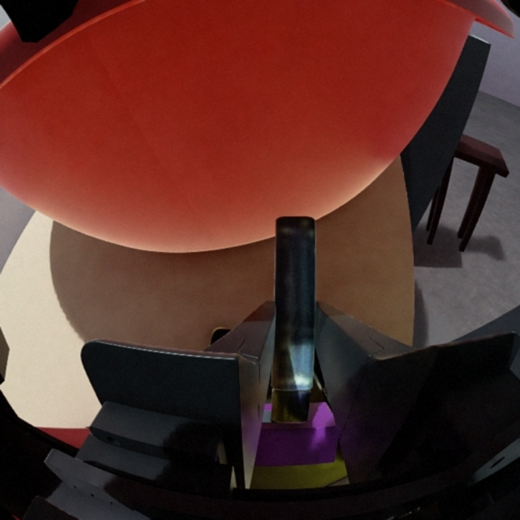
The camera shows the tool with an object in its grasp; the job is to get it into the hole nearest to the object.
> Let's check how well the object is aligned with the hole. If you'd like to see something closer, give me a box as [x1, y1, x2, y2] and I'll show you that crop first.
[170, 290, 350, 470]
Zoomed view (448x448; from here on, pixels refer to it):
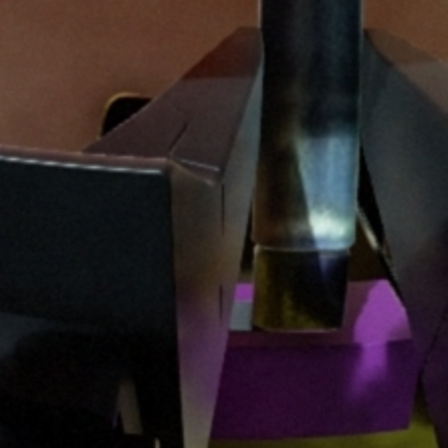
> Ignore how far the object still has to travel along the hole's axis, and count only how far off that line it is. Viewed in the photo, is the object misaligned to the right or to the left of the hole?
Right
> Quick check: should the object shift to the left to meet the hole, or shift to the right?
It should shift to the left.
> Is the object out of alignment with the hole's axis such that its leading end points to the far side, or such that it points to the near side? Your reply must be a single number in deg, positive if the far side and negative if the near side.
-2.5
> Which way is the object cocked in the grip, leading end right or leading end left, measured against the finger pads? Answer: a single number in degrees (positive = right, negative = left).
0.0
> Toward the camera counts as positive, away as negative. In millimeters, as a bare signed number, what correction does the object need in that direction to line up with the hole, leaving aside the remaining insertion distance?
-9.9
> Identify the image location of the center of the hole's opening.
(260, 315)
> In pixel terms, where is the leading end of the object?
(297, 322)
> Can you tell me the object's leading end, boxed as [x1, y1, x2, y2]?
[251, 310, 344, 335]
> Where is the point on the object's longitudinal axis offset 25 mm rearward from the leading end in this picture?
(305, 194)
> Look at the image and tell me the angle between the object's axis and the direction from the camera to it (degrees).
63.6°
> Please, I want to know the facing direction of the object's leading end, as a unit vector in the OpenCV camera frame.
[-0.03, 0.99, -0.16]
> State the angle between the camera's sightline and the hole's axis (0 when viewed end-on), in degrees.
61.6°
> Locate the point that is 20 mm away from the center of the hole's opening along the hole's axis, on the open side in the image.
(264, 224)
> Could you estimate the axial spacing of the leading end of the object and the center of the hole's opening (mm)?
4.1 mm
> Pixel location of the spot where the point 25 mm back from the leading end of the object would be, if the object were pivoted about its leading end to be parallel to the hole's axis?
(305, 195)
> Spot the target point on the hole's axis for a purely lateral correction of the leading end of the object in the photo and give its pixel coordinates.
(261, 297)
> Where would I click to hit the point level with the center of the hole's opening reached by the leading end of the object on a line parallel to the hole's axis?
(296, 341)
